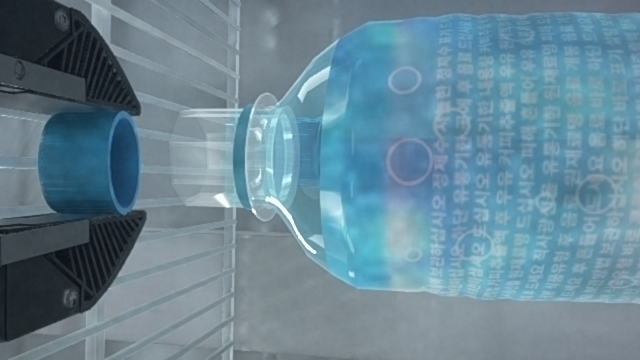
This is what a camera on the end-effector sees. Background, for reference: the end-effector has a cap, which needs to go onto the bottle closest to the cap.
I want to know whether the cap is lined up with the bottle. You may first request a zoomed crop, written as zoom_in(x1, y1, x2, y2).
zoom_in(0, 0, 330, 330)
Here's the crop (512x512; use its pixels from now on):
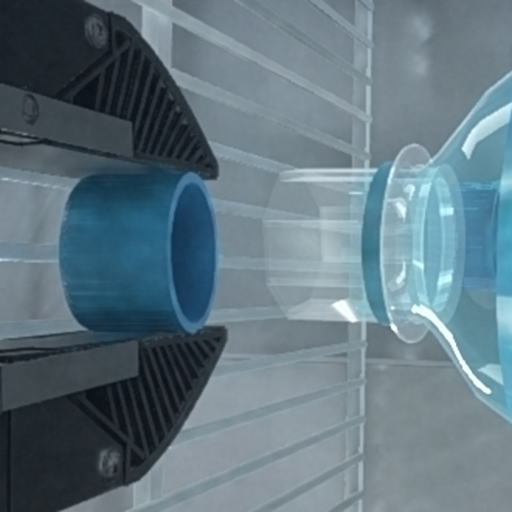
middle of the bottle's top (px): (295, 242)
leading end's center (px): (195, 253)
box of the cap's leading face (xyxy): [168, 171, 218, 333]
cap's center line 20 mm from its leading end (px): (92, 253)
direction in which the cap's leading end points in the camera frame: [1.00, -0.01, 0.03]
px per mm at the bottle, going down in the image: 5.9
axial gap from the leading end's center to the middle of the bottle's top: 29.7 mm
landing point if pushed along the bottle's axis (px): (338, 255)
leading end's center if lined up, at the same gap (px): (137, 240)
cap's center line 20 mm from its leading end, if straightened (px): (104, 251)

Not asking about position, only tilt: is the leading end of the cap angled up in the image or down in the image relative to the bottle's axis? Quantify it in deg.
up, 1.3°

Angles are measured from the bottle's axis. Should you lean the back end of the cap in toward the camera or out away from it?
away

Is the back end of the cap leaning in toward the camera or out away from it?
toward

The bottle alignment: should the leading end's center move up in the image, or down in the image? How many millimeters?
up, 2.1 mm

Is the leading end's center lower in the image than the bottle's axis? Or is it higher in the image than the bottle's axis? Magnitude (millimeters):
lower, 2.1 mm

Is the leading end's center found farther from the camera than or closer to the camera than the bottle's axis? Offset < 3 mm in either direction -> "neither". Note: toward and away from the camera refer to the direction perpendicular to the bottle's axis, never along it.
farther
